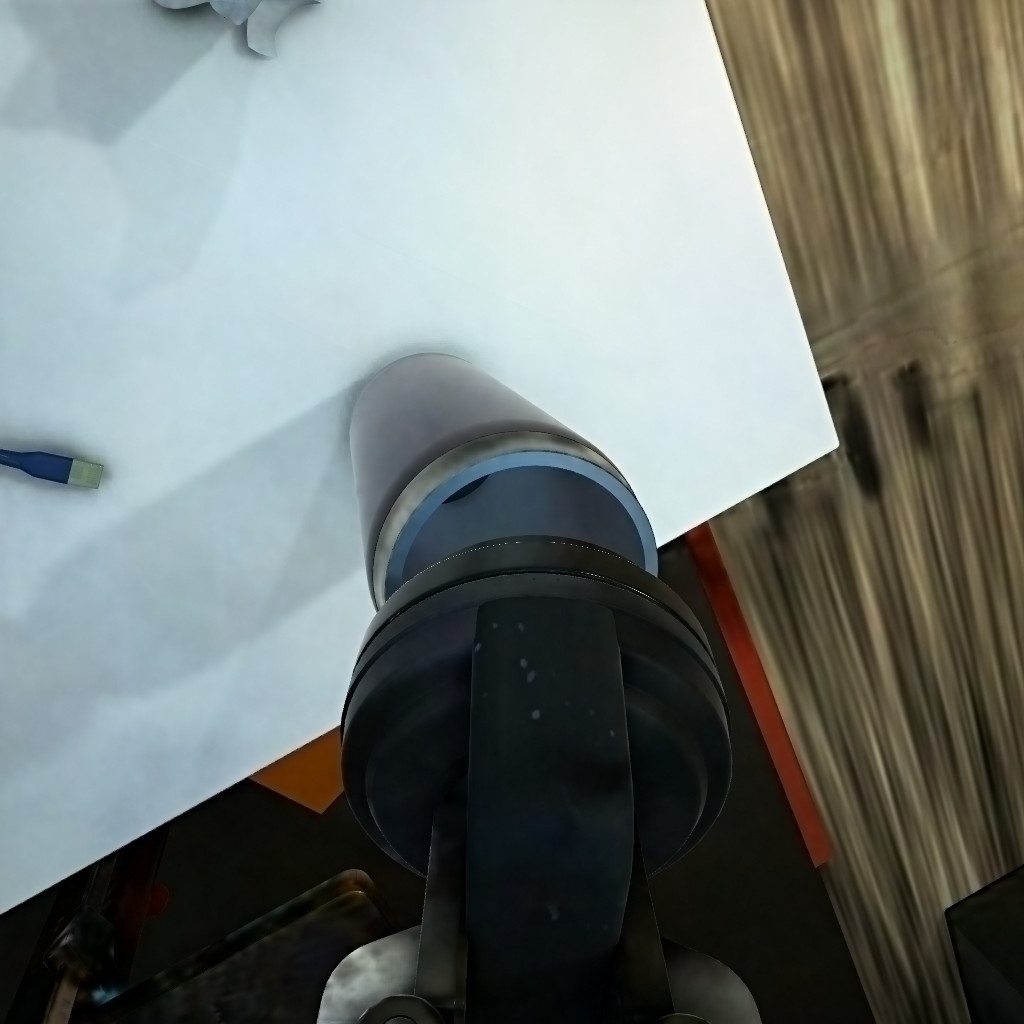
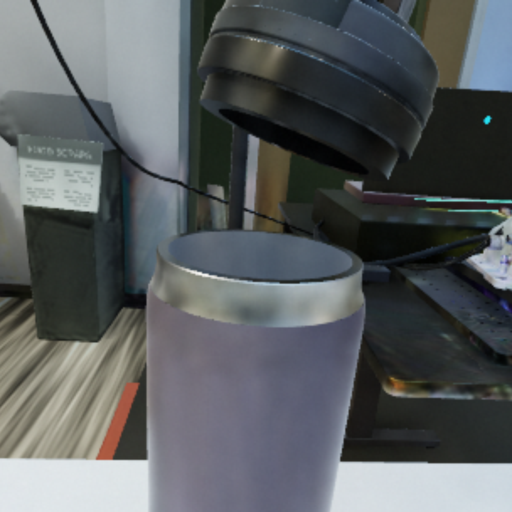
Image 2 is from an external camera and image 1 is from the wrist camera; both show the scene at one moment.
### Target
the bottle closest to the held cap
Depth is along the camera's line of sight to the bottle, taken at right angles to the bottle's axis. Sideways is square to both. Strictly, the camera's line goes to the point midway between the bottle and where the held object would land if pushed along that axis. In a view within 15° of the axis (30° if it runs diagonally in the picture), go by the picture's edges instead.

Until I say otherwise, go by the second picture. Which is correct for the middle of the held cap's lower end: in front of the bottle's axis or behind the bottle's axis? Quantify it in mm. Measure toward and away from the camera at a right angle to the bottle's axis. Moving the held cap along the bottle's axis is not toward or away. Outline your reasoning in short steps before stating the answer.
The second picture: leading end at [293, 143], bottle at [260, 250]
The first picture: leading end at [533, 665], bottle at [527, 588]
Let g be the gap along the axis, d the offset away from the second picture's camera, and s the offset to the right in the second picture
s ≈ 8.5 mm
In the second picture it looks 38.2 mm out along the axis: 0.97 g + 0.25 d - 0.01 s = 38.2
In the first picture it looks 15.5 mm out along the axis: 0.46 g + 0.87 d - 0.16 s = 15.5
Solving: g = 39.9 mm, d = -1.7 mm
So: In front, 1.7 mm
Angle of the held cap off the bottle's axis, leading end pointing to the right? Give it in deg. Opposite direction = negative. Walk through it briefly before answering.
Leading end at [293, 143]
30 mm back along its center line: [328, 55]
If it were straight, that would be at [303, 46]
The difference has a component of 26.6 px to the right
At about 3.04 px/mm, that's 26.6 / 3.04 = 8.8 mm
Its tail end leans asin(8.8 / 30) = 17° that way, so its leading end points to the left
So: -17
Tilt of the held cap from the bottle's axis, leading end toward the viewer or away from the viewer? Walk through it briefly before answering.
If it were straight, the held cap would be seen about 89° from end-on
It's seen about 96° from end-on
Its tail end leans 96 - 89 = 7° away from the viewer, so its leading end points toward the viewer
So: Toward
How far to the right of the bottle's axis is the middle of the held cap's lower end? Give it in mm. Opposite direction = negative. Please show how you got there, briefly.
Leading end at [293, 143], bottle at [260, 250]
Gap along the axis ≈ 39.9 mm
Pushed straight in, it lands at [282, 254]
Its miss has a component of 22.3 px to the right
Scale that way ≈ 2.62 px/mm
Offset = 22.3 / 2.62 = 8.5 mm
So: 8.5
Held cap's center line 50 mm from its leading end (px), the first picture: [536, 867]
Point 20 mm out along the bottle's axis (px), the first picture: [546, 619]
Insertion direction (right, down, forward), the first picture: [-0.23, -0.30, 0.93]
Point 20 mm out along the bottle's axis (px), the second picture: [265, 198]
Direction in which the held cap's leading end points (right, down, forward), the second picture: [-0.37, 0.90, 0.23]
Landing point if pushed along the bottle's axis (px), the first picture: [496, 594]
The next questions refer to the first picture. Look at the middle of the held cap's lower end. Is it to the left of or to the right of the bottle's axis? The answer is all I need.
Left
